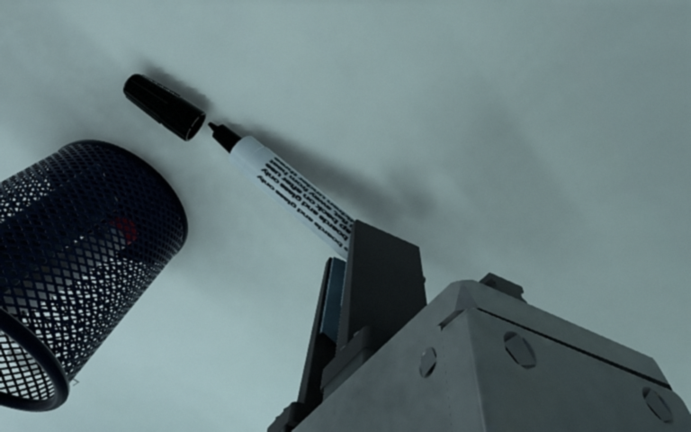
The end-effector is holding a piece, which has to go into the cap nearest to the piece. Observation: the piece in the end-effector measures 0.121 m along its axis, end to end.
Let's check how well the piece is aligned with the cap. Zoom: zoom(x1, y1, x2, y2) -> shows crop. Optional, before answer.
zoom(170, 70, 270, 170)
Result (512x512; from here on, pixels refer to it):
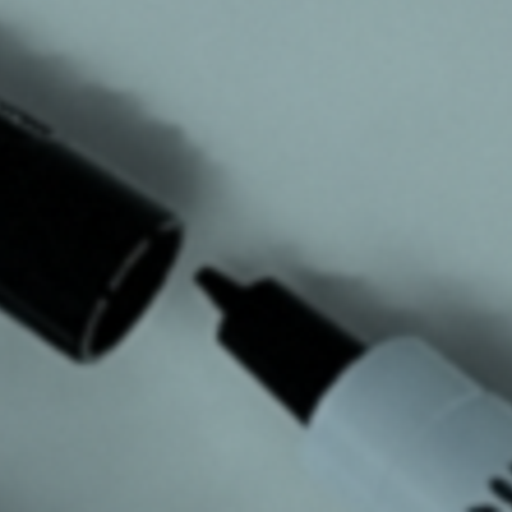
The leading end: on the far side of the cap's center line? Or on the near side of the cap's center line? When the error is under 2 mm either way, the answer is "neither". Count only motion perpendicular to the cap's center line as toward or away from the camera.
Far side
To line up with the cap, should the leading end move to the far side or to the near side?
Near side
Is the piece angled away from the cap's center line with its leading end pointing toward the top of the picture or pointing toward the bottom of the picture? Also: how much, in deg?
Up, 5 deg
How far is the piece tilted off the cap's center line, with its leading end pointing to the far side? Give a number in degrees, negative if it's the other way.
+17
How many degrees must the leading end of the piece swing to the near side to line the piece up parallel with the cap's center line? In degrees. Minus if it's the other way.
+17
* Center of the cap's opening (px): [134, 292]
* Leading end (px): [202, 274]
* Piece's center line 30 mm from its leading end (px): [448, 475]
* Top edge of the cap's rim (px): [177, 228]
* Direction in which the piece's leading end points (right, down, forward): [-0.77, -0.63, 0.12]
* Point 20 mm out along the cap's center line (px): [331, 422]
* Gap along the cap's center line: 3 mm
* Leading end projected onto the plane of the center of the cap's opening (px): [175, 256]
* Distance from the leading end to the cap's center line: 7 mm
